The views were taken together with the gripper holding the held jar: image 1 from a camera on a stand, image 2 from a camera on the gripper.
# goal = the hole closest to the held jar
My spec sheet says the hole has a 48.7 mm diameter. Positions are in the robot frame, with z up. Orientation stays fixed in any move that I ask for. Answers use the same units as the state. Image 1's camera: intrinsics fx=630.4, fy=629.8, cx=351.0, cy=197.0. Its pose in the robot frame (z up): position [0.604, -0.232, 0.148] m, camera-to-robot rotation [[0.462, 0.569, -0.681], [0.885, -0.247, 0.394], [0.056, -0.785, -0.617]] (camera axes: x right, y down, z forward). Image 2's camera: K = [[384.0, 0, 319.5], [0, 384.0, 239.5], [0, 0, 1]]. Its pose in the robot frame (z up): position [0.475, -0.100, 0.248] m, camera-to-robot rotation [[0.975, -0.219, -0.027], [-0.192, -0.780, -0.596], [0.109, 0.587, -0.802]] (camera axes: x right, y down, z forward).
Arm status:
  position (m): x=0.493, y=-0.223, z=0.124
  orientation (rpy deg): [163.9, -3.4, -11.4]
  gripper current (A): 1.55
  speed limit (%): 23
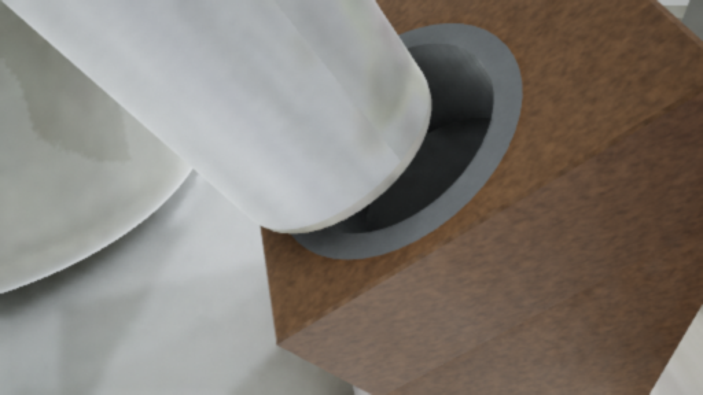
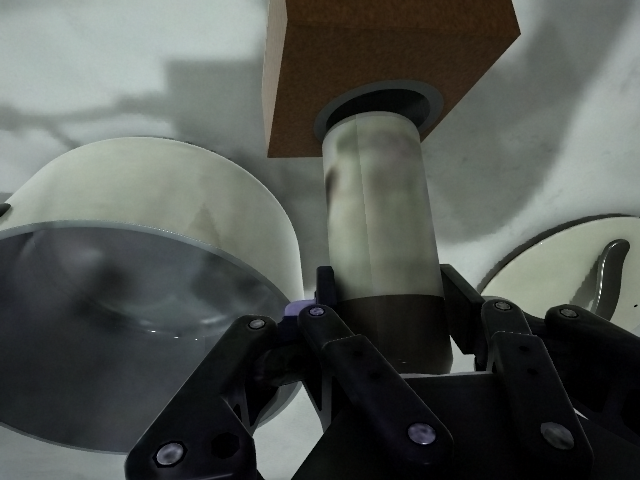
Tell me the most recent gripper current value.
1.55 A
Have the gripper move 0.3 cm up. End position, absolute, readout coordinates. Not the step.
x=0.493, y=-0.223, z=0.127
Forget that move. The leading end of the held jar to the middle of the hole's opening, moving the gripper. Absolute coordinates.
x=0.497, y=-0.214, z=0.128
